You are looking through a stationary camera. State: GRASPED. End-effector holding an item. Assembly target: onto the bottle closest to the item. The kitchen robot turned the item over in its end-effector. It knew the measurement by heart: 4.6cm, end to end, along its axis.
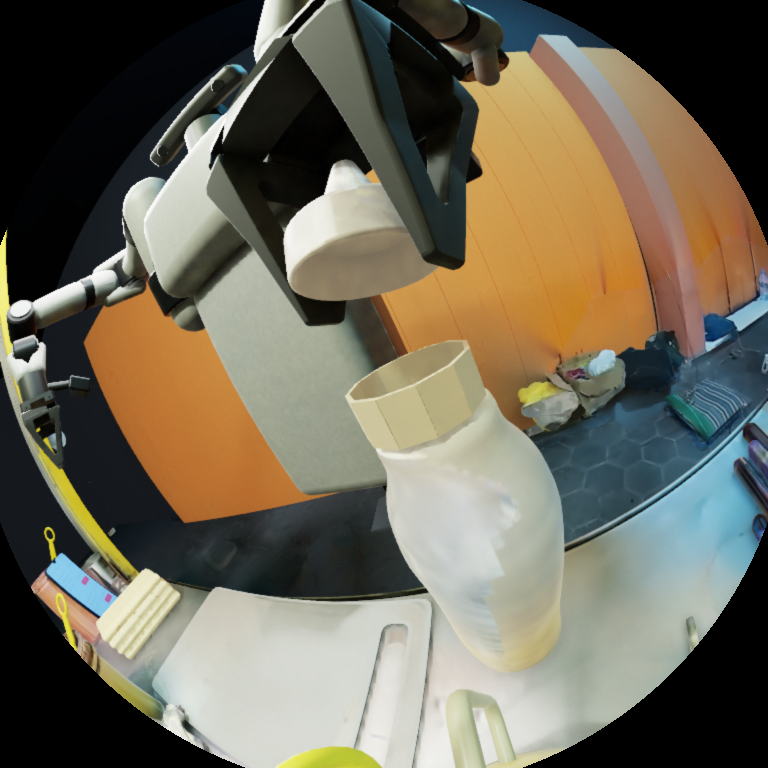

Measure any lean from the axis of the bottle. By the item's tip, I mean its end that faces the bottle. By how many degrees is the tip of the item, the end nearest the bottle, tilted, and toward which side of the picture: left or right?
15° to the left
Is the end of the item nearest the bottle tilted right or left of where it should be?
left
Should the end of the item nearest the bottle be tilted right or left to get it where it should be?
right
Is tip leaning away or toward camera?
toward
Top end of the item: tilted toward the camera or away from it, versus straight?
Away
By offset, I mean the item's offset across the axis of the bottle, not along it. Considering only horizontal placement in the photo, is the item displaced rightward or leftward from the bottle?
It's displaced rightward.
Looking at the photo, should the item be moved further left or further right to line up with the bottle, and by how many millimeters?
Further left, 1 mm
